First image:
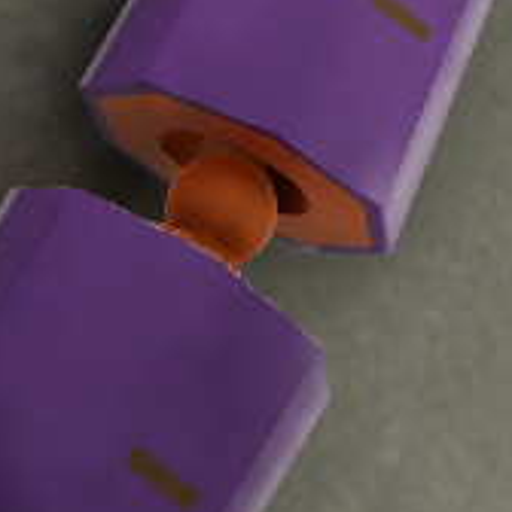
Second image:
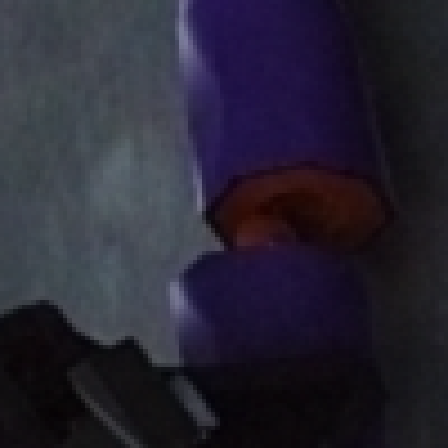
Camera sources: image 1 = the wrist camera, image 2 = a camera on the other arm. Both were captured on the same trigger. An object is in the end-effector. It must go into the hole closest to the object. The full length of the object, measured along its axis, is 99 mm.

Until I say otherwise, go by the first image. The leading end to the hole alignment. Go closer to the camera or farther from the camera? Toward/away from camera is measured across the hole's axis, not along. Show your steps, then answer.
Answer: The first image: leading end at (248, 164), hole at (234, 172)
The second image: leading end at (263, 217), hole at (300, 215)
Let g be the gap along the axis, d the offset away from the first image's camera, and s the offset to the right in the first image
s ≈ 0.9 mm
In the first image it looks -1.3 mm out along the axis: 0.96 g + 0.27 d = -1.3
In the second image it looks -6.8 mm across the axis (right is positive): 1.0 d + 0.05 s = -6.8
Solving: g = 0.6 mm, d = -6.8 mm
Answer: Farther
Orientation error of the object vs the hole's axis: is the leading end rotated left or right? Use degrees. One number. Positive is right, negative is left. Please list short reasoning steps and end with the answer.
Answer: Leading end at (248, 164)
30 mm back along its center line: (90, 426)
If it were straight, that would be at (111, 441)
The difference has a component of 26.2 px left
At about 10.75 px/mm, that's 26.2 / 10.75 = 2.4 mm
Its back end leans asin(2.4 / 30) = 5° that way, so its leading end points right
Answer: 5
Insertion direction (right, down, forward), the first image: [0.44, -0.82, 0.36]
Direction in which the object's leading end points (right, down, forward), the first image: [0.51, -0.77, 0.40]
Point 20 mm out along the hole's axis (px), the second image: (317, 303)
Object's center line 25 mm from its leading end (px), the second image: (278, 333)
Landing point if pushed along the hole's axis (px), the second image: (263, 215)
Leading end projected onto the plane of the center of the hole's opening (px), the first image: (250, 159)
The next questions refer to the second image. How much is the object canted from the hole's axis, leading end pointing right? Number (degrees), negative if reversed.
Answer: 3
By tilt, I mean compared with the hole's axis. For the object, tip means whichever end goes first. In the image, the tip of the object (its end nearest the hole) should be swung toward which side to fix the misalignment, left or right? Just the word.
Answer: left
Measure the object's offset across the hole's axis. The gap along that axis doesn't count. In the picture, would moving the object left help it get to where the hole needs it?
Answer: No
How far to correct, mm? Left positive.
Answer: -6.8 mm
